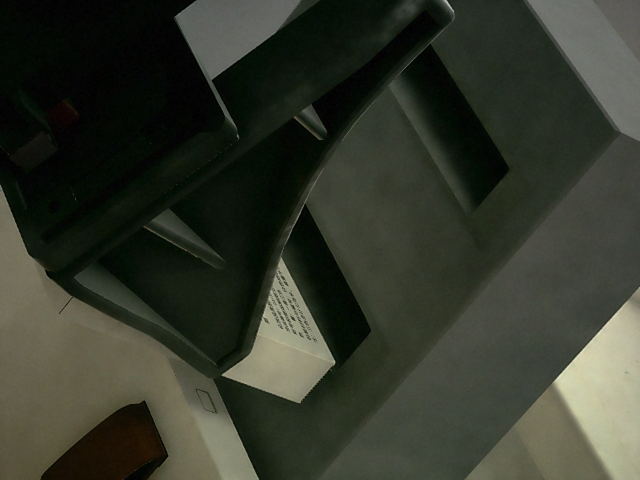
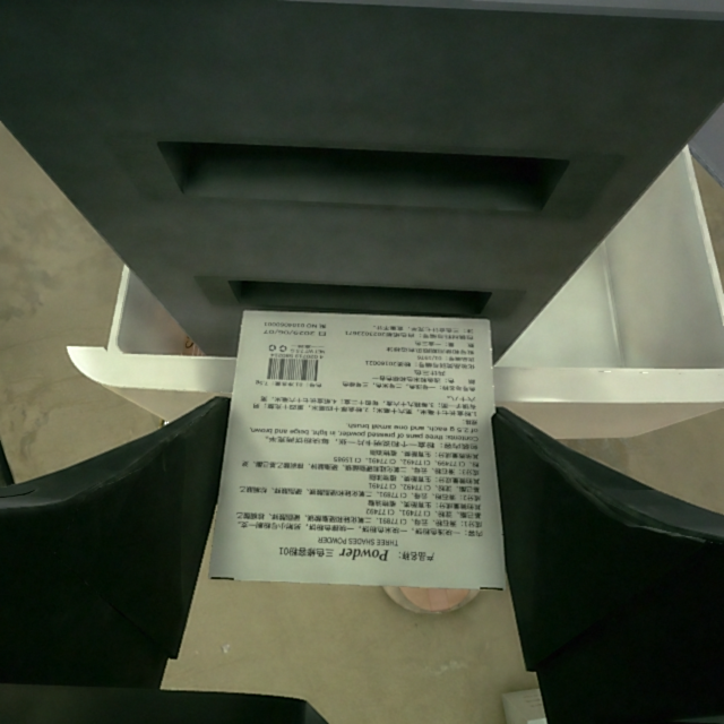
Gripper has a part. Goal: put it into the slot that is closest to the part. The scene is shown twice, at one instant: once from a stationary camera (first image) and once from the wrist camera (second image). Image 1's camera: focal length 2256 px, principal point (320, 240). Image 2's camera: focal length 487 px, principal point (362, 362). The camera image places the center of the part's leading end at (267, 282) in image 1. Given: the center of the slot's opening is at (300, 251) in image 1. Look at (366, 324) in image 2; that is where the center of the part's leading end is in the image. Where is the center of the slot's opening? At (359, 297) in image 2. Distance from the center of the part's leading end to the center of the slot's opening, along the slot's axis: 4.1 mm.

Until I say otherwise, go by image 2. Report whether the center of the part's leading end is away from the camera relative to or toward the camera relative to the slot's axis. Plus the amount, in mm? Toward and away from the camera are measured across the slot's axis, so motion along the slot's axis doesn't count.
away, 10.8 mm

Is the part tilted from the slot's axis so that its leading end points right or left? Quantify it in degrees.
0°

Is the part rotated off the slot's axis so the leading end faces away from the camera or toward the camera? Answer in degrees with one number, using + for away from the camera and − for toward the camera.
2

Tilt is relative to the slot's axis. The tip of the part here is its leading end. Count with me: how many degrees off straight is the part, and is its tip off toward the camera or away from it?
2 degrees, away from the camera.
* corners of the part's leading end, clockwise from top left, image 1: (237, 169), (337, 363), (300, 405), (204, 209)
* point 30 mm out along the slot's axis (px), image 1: (211, 217)
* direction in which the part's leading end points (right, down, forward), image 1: [0.71, 0.30, 0.63]
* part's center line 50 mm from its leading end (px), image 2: (360, 480)
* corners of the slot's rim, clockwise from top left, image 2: (226, 279), (493, 291), (480, 314), (238, 303)
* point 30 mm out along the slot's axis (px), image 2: (355, 391)
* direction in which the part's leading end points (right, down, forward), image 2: [0.04, -0.94, 0.35]
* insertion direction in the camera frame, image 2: [0.04, -0.95, 0.32]
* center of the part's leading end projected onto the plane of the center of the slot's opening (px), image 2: (366, 312)
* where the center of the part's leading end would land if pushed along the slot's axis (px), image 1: (279, 286)

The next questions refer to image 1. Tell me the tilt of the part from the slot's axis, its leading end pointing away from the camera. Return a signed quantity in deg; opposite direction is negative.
1

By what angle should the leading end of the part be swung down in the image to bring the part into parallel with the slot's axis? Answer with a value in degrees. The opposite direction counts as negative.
-1

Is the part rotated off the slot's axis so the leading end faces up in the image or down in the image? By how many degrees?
down, 1°
